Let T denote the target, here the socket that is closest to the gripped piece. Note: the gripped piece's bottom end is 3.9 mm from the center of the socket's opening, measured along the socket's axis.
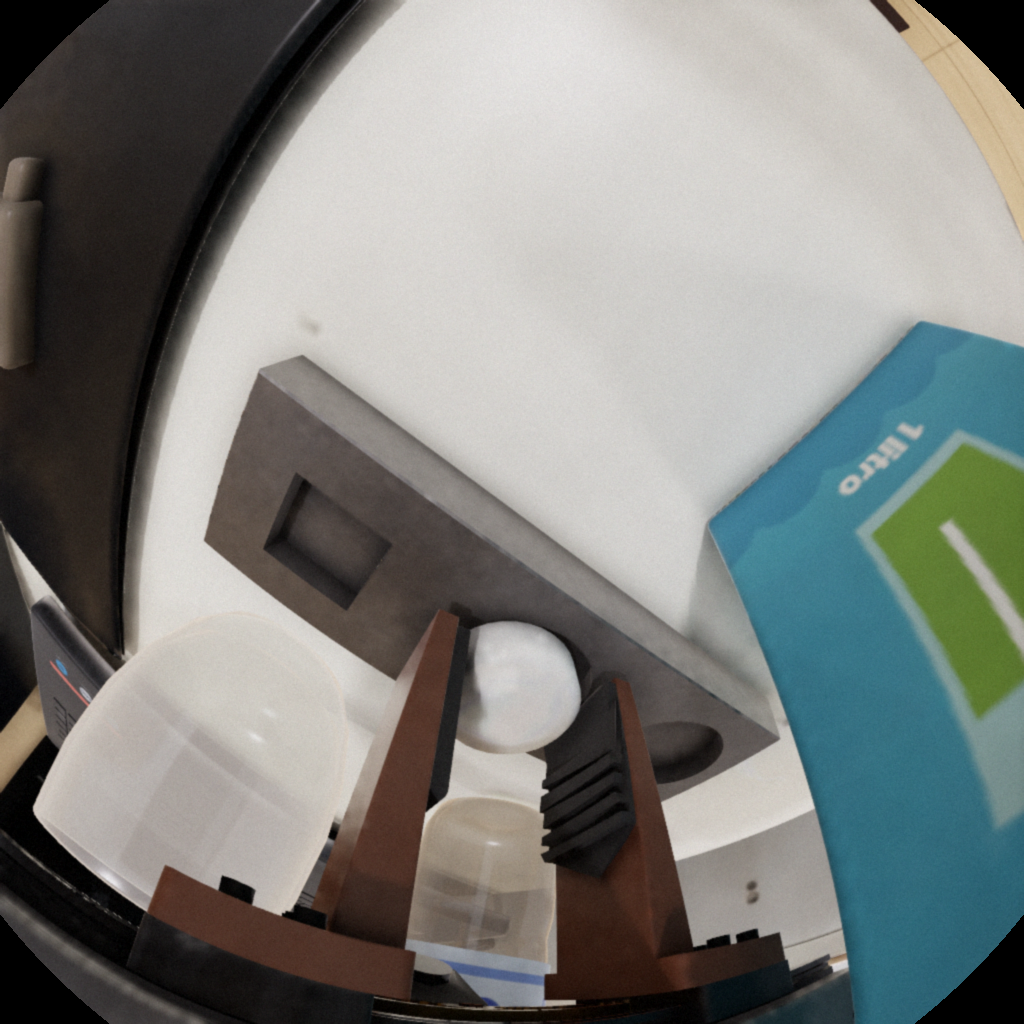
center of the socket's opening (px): [516, 677]
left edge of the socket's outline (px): [443, 662]
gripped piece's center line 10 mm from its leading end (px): [508, 705]
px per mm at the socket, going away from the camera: 2.6
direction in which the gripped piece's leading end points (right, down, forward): [-0.06, -0.33, 0.94]
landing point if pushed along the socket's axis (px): [508, 663]
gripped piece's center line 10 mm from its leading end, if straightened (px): [499, 709]

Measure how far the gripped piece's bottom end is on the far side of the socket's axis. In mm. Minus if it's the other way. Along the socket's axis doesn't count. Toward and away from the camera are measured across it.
-4.2

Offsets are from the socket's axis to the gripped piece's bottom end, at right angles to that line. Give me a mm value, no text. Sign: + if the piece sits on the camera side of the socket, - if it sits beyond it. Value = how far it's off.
4.2

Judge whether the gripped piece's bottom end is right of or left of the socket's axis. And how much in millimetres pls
left, 2.6 mm

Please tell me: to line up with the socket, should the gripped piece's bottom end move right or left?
right

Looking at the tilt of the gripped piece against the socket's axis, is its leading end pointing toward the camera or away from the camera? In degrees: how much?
away, 10°

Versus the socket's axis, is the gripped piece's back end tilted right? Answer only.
yes
